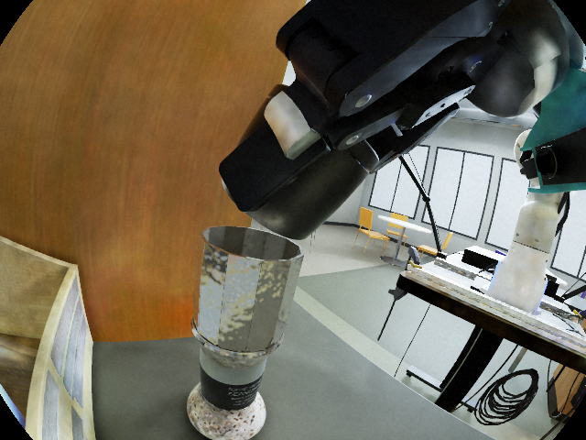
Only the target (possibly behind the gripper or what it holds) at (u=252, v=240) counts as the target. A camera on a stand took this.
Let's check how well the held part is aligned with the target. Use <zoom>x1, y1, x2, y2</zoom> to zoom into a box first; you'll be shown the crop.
<zoom>170, 110, 350, 290</zoom>
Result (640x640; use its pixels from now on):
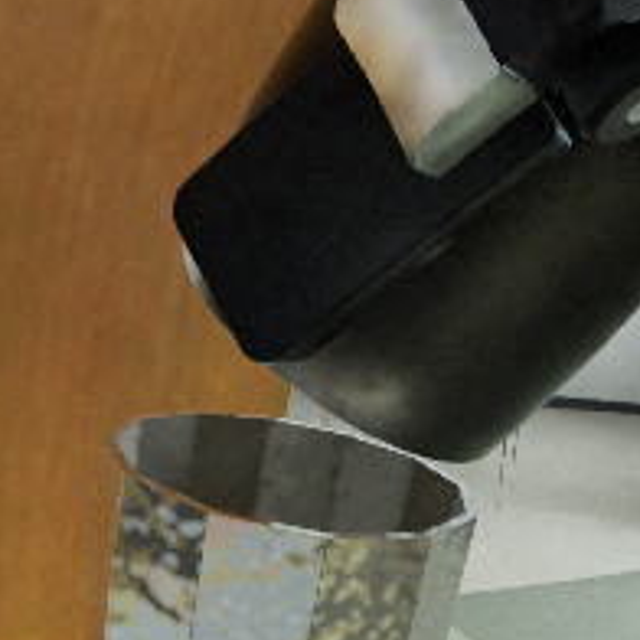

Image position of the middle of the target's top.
(294, 463)

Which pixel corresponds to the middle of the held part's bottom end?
(341, 339)

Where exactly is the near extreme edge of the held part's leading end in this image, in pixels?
(312, 408)

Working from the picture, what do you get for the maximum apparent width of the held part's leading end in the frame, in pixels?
373

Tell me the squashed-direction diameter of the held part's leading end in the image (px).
121

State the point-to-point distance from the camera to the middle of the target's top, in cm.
11.1 cm

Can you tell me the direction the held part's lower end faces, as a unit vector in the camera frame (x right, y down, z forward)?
[-0.58, 0.76, 0.29]

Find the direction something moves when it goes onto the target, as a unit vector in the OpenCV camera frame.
[-0.21, 0.96, 0.17]

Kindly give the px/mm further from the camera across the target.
2.2

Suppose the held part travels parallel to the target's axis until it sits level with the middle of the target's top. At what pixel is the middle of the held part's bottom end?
(319, 452)

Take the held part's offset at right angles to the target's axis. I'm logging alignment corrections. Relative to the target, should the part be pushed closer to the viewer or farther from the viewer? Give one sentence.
It should be pushed closer to the viewer.

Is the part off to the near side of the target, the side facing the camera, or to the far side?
far

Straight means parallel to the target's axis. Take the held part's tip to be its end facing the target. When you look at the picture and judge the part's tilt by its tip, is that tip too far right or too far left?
The tip is too far left.

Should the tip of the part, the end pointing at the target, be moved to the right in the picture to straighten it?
Yes

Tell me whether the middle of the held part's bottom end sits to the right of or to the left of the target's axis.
right

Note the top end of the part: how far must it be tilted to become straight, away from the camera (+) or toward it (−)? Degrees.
12°
